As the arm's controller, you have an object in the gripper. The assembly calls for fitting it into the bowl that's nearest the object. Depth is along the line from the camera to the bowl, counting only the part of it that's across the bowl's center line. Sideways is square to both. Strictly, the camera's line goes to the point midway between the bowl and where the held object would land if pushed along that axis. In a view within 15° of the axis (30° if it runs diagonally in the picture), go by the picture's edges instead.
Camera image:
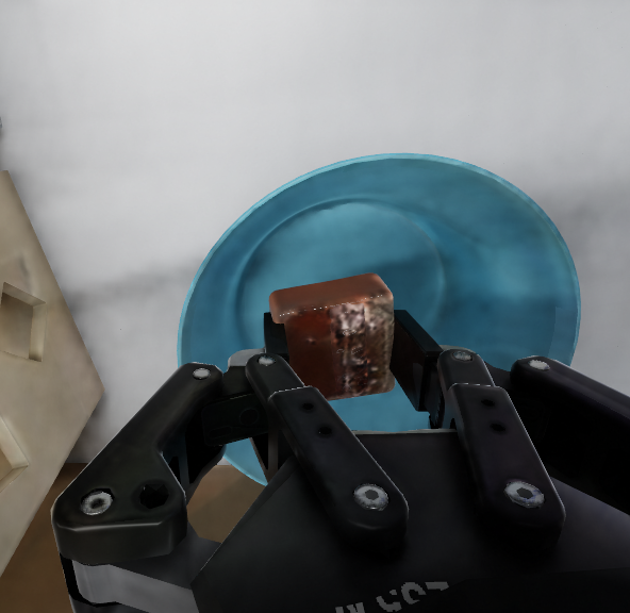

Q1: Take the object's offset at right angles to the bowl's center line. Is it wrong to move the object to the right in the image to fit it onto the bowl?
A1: No
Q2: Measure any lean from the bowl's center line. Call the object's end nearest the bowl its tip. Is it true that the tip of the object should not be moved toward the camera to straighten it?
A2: Yes
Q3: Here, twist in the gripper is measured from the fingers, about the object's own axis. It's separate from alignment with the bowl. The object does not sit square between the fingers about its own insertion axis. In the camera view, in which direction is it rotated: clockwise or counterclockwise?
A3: Counterclockwise
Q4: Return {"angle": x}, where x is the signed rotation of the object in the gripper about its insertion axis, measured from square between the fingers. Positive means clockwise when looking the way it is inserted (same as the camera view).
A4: {"angle": -9}
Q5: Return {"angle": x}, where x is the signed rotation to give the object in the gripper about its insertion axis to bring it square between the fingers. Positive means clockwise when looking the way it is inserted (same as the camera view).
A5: {"angle": 9}
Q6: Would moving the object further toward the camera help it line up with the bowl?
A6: No
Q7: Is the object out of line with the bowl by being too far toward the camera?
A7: Yes
